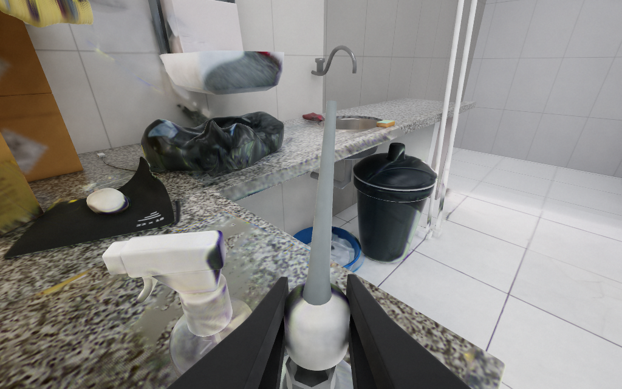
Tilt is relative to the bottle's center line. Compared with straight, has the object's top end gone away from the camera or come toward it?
Away
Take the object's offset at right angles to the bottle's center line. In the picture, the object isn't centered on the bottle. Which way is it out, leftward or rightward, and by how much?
Rightward, 2.2 mm
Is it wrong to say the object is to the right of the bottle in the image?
No
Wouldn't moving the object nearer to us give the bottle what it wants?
Yes
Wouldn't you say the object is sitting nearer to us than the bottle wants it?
No
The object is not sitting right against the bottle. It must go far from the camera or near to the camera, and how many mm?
Near to the camera, by 5.4 mm.
